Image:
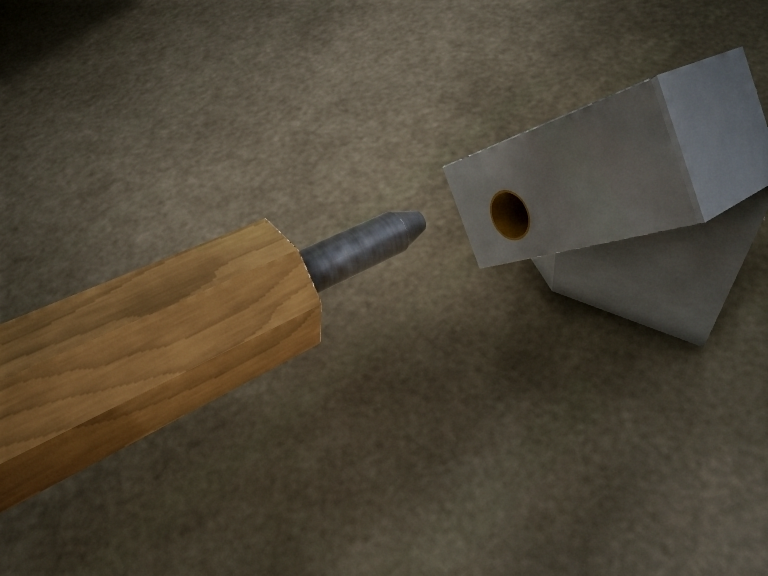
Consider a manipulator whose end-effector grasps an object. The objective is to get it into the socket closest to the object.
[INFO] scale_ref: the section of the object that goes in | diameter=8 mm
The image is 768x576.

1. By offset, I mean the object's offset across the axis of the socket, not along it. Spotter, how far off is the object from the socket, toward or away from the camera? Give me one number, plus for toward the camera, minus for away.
+2.0 mm
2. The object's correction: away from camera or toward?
Away from the camera.
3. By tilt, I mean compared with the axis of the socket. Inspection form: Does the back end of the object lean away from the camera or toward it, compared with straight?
The back end leans 3° away from the camera.
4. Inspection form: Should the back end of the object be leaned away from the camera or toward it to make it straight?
The back end should be leaned 3° toward the camera.
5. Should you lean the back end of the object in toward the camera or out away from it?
toward
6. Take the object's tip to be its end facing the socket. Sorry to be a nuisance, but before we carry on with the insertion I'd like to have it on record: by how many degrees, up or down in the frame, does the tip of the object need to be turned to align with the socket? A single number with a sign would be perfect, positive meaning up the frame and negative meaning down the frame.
-2°
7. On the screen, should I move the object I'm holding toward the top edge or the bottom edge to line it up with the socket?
bottom
